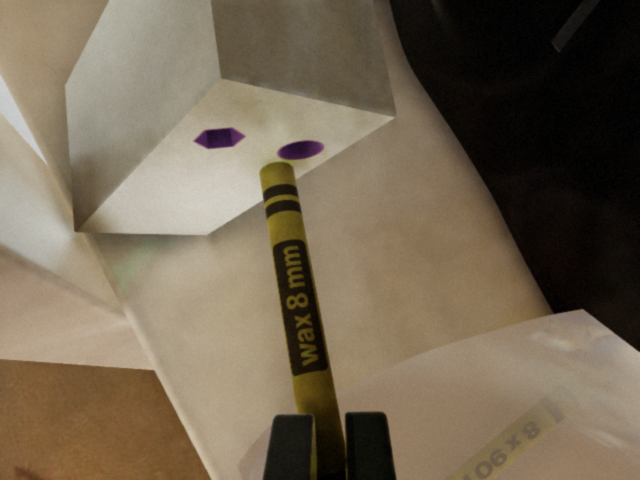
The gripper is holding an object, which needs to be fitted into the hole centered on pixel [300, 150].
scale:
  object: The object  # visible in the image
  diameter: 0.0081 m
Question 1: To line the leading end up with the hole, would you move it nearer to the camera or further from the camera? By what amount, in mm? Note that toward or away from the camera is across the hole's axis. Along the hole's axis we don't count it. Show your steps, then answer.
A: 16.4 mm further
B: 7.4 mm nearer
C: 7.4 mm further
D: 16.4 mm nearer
Leading end at (276, 170), hole at (300, 150)
Gap along the axis ≈ 0.9 mm
Pushed straight in, it lands at (275, 166)
Its miss has a component of 12.2 px further from the camera
Scale that way ≈ 1.65 px/mm
Offset = 12.2 / 1.65 = 7.4 mm
Answer: B

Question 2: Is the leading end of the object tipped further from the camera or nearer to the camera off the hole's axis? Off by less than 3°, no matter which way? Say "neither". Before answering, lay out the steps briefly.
If it were straight, the object would be seen about 69° from end-on
It's seen about 59° from end-on
Its back end leans 69 - 59 = 10° nearer to the camera, so its leading end points further from the camera
Answer: further

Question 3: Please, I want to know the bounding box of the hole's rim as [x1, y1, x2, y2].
[278, 141, 322, 159]

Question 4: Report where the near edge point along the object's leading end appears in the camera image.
(274, 161)

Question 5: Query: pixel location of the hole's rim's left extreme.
(278, 153)

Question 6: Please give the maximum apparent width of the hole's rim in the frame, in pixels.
44 px

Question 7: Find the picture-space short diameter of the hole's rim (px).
17 px

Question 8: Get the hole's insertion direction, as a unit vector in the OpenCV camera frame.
[-0.16, -0.96, 0.22]
